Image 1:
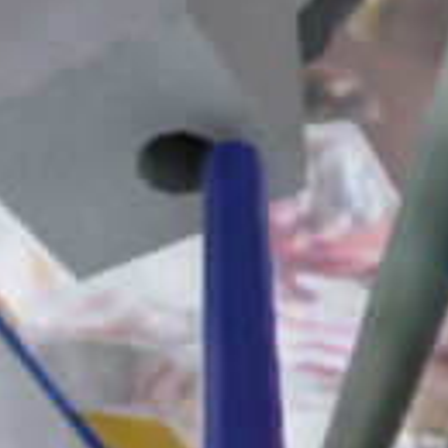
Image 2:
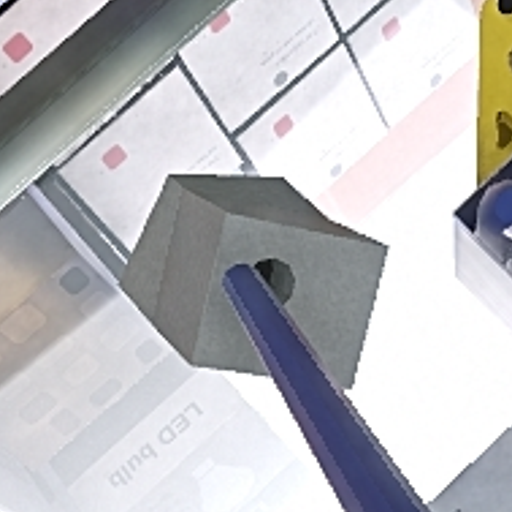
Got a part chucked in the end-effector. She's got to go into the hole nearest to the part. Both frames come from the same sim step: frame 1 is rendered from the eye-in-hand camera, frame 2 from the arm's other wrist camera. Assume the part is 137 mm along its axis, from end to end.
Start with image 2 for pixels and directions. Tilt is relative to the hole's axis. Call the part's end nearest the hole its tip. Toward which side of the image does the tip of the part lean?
Right
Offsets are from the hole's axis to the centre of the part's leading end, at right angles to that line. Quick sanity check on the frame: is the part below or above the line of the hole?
Above
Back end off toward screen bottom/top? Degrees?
Toward screen bottom, 6°
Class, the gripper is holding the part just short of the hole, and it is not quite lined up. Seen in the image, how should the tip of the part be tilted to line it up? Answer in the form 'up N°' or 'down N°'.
down 6°
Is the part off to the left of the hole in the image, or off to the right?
It's off to the left.
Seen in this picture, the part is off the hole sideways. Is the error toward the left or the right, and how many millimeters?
Toward the left, 7.6 mm
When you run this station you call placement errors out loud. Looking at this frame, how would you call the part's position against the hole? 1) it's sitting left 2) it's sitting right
1
